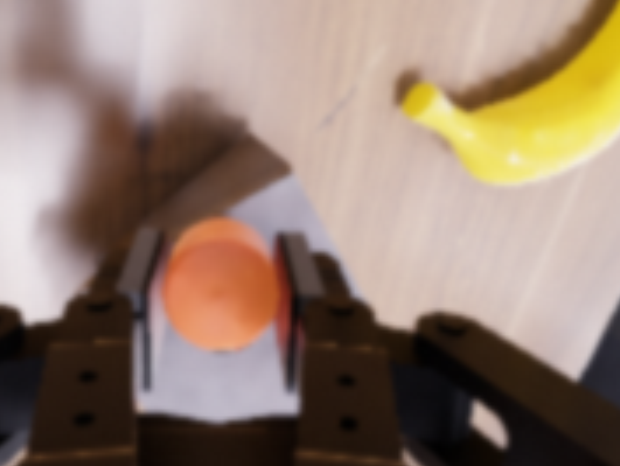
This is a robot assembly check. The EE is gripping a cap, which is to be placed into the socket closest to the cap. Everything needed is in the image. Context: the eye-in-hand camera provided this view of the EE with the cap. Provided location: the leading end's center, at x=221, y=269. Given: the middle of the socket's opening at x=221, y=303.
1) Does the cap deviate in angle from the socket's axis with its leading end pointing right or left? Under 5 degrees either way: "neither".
neither

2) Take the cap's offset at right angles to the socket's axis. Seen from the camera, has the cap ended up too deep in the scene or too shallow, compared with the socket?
Too shallow

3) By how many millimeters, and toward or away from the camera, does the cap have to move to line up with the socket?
11.6 mm away from the camera.

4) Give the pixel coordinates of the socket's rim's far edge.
x=209, y=351

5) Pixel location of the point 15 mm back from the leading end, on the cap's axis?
x=220, y=284

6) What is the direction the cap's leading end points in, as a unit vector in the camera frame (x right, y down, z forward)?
[0.00, -0.16, 0.99]

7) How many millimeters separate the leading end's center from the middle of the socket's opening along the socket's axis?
Unclear at this size: probably 0 to 16 mm. A closer look would settle it.

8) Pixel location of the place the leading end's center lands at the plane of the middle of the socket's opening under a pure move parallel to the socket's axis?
x=223, y=262
